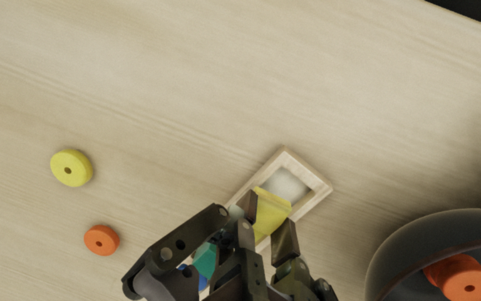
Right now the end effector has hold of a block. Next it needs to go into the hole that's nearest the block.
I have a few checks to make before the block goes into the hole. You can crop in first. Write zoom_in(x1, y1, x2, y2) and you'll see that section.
zoom_in(180, 110, 330, 260)
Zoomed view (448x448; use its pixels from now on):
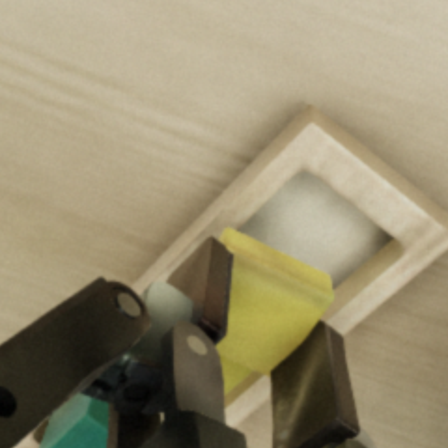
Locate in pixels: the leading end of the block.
x=251, y=292
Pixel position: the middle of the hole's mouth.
x=308, y=253
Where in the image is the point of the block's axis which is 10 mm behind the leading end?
x=251, y=314
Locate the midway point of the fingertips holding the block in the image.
x=253, y=300
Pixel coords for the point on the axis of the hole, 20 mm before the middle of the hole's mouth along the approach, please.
x=310, y=295
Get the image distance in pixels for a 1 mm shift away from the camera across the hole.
3.0
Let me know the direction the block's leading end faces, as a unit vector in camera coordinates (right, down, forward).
[0.08, -0.38, 0.92]
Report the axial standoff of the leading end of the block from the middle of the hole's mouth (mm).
9.8 mm
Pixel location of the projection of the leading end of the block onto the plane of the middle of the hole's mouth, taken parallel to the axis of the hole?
x=252, y=272
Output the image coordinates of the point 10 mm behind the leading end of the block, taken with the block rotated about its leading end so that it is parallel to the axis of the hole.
x=249, y=314
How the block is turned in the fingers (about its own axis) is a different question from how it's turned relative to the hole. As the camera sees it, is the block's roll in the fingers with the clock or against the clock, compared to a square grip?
against the clock
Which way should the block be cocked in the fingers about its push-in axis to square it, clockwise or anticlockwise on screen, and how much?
clockwise, 13°
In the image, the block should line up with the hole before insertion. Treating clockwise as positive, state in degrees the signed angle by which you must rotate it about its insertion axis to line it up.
+12°
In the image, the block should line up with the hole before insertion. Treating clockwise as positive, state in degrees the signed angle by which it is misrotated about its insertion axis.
-12°
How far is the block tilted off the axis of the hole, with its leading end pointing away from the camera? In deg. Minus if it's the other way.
0
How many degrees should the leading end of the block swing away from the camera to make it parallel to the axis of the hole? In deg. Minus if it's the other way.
0
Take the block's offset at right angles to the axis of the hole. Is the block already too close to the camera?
No
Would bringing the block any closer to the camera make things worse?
No
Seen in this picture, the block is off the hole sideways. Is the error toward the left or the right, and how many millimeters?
Toward the left, 15.8 mm
